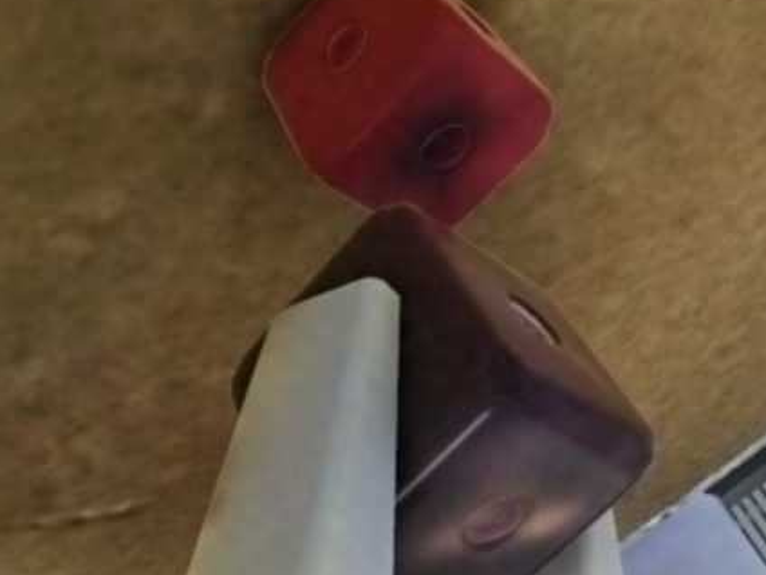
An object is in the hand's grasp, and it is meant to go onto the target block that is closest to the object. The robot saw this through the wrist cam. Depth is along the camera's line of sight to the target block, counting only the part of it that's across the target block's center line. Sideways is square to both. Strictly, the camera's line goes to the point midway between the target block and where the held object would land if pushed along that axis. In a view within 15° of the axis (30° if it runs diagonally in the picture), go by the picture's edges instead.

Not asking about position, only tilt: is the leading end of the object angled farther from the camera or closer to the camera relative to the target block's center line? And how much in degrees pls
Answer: farther, 8 degrees
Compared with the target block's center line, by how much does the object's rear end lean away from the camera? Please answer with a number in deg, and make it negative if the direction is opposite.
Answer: -8
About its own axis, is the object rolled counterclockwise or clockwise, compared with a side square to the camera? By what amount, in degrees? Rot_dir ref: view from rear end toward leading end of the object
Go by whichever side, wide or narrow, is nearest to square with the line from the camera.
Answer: counterclockwise, 25 degrees
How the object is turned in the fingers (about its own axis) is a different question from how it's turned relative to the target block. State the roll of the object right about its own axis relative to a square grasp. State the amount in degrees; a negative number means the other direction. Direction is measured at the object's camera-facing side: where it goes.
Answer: -1
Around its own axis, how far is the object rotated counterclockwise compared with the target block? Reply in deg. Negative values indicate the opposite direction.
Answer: 1
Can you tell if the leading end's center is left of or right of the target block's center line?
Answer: left
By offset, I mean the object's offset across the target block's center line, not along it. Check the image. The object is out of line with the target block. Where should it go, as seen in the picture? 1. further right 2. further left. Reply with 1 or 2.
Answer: 1
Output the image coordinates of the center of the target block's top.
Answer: (448, 149)
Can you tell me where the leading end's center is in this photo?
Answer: (388, 330)
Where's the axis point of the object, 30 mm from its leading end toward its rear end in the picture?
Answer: (476, 488)
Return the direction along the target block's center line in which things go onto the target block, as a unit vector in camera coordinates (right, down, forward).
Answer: [-0.40, -0.61, 0.68]
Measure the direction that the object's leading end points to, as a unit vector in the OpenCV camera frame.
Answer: [-0.37, -0.52, 0.77]
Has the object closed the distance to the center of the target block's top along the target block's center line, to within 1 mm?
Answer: no
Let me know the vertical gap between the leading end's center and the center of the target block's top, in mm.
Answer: 24 mm
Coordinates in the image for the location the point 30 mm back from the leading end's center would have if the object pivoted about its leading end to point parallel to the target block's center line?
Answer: (482, 503)
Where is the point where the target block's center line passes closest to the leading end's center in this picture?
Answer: (518, 250)
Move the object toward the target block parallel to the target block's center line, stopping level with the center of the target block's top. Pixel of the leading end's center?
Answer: (331, 221)
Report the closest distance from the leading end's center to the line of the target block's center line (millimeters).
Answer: 21 mm
